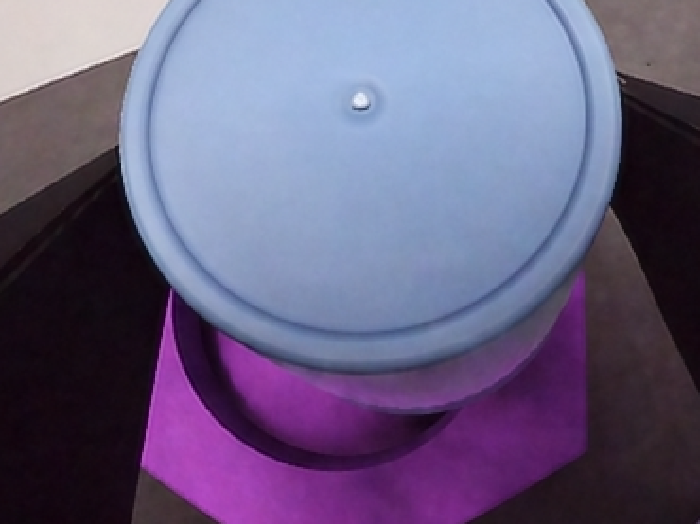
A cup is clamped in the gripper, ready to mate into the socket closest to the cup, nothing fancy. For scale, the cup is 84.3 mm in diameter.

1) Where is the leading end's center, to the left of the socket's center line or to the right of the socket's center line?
Right
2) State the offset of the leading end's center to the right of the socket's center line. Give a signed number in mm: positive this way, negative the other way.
22.5
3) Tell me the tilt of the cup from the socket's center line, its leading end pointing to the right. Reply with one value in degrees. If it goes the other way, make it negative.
1.1
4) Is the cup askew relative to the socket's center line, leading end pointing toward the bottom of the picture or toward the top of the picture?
Down
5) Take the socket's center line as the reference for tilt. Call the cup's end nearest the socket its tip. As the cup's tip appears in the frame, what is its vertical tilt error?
Tip tilted down
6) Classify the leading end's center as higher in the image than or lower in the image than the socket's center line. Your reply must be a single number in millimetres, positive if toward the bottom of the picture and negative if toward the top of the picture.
-15.1
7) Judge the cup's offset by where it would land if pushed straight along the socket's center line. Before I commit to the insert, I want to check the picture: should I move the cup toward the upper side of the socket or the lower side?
Move it toward the lower side in the picture.
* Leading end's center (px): [410, 255]
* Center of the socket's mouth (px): [326, 310]
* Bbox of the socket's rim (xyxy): [171, 150, 493, 471]
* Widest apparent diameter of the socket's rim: 324 px
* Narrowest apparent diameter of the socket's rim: 317 px
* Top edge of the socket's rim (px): [332, 150]
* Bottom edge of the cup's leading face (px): [408, 414]
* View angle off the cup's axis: 9.1 degrees
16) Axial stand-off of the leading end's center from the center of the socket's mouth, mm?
Can't tell exactly from nearly end-on: roughly 0 to 9 mm. A side view would settle it.
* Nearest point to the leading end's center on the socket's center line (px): [324, 309]
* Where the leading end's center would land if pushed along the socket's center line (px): [410, 256]
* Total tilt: 2.9 degrees
